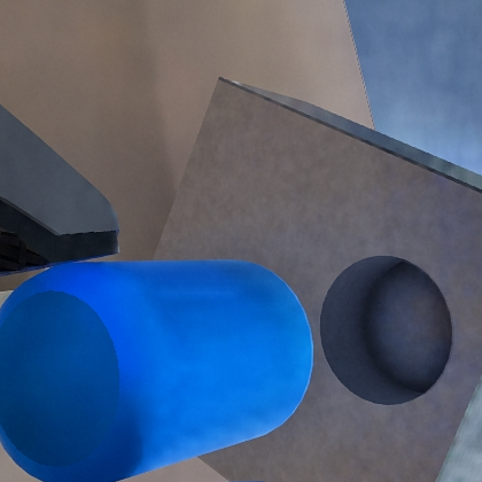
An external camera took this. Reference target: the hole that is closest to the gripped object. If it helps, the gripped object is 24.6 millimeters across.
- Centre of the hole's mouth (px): (383, 329)
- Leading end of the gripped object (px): (235, 348)
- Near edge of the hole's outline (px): (451, 321)
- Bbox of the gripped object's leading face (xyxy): [163, 259, 314, 439]
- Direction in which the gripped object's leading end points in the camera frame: [0.49, 0.07, 0.87]
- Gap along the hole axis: 37.9 mm
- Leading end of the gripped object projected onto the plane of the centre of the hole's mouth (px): (365, 333)
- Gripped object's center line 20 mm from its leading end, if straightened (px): (136, 360)
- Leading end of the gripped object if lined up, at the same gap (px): (255, 344)
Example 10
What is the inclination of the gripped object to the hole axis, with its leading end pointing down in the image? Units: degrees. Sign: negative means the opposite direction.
-1.2
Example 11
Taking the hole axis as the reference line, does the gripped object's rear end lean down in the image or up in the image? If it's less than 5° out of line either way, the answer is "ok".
ok
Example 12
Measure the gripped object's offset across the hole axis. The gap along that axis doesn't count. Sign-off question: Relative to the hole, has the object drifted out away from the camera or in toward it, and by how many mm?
Out away from the camera, 3.5 mm
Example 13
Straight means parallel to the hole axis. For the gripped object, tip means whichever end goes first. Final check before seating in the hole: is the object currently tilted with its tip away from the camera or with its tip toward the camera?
It is tilted with its tip 4.5° away from the camera.
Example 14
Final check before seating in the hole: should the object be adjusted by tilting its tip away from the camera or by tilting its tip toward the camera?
It should be adjusted by tilting its tip 4.5° toward the camera.
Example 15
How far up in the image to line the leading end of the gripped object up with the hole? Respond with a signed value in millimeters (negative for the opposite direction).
0.2
